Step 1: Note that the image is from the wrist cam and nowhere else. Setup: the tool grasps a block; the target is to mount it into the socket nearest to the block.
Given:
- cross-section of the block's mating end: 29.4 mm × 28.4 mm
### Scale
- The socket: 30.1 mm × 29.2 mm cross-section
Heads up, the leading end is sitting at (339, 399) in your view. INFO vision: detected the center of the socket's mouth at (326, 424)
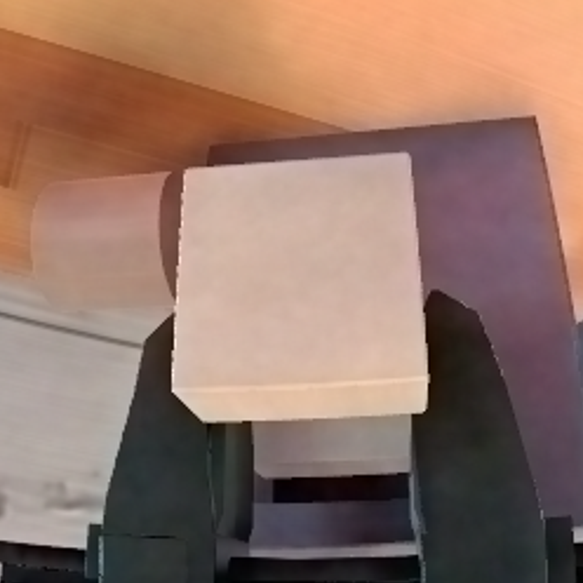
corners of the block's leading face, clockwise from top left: (263, 328), (411, 320), (421, 472), (262, 479)
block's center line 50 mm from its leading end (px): (306, 301)
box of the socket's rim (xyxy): [247, 346, 408, 503]
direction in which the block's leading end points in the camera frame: [0.12, 0.52, 0.84]
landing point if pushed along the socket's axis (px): (341, 405)
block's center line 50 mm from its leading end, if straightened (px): (293, 268)
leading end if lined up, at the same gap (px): (324, 418)
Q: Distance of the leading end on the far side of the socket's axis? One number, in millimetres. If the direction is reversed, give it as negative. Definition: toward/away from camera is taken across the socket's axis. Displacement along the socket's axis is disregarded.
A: +2.6
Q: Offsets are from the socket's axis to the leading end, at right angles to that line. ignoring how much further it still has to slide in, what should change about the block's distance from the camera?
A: make it closer
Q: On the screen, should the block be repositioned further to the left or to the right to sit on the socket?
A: It should be repositioned further to the left.
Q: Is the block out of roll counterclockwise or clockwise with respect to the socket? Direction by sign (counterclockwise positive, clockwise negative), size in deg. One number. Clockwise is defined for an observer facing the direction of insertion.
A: 0
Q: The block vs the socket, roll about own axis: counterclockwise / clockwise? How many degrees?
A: 0 degrees
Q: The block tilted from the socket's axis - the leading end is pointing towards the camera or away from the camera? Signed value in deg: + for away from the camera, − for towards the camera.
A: +6
